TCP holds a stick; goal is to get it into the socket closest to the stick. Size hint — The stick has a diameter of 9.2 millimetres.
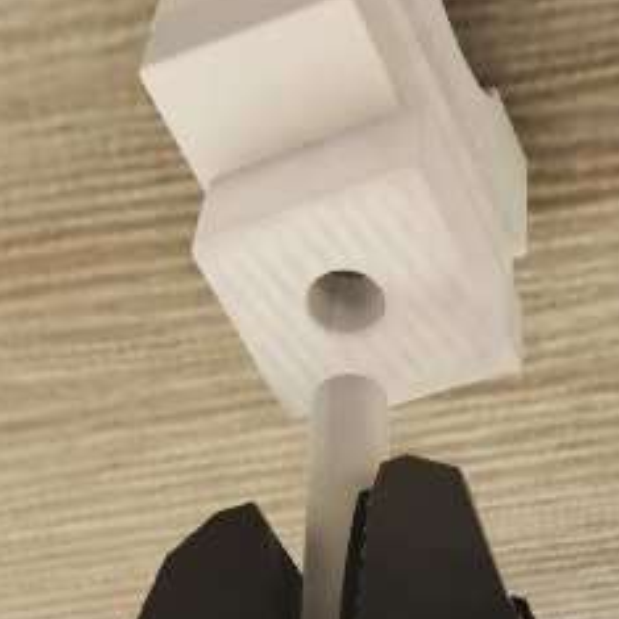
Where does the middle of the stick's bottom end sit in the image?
(349, 403)
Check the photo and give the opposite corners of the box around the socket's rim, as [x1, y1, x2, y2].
[306, 273, 383, 337]
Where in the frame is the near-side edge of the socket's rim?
(349, 272)
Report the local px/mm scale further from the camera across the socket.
6.6
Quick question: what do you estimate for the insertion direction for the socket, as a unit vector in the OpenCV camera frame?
[0.07, -0.64, 0.77]
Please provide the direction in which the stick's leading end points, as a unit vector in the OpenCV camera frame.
[0.00, -0.64, 0.77]
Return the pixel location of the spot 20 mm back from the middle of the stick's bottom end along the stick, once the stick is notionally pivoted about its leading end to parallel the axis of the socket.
(335, 518)
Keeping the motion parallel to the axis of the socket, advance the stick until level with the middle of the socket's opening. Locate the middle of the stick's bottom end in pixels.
(358, 326)
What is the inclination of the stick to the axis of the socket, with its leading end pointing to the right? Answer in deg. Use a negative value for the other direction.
-4
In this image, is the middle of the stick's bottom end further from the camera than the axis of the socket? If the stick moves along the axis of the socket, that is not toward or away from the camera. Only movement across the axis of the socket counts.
Yes
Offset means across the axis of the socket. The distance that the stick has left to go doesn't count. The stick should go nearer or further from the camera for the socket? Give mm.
Nearer, 3 mm.
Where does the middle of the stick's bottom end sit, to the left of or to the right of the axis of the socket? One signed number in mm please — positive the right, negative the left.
2
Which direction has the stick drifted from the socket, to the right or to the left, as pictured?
It has drifted to the right.
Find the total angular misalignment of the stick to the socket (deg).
4°
